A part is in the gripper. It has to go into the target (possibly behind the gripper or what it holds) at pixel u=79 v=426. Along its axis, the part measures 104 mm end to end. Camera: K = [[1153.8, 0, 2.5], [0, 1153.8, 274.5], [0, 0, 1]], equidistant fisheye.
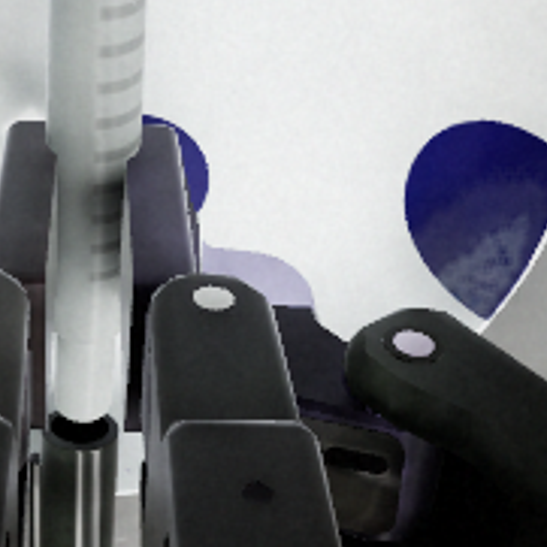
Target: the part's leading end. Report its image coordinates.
[82, 400]

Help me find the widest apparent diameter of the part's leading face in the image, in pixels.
57 px

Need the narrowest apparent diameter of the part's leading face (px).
43 px

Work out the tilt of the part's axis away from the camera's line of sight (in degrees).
41.0 deg

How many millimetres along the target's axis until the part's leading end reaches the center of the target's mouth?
5 mm

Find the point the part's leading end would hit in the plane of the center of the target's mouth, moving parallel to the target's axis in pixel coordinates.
[81, 427]

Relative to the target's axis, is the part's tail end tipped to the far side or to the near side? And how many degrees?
Near side, 16.1 deg

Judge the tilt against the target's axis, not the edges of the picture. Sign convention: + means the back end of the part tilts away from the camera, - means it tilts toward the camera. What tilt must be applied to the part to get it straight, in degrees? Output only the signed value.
+16.1

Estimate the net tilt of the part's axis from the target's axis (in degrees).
16.1 deg
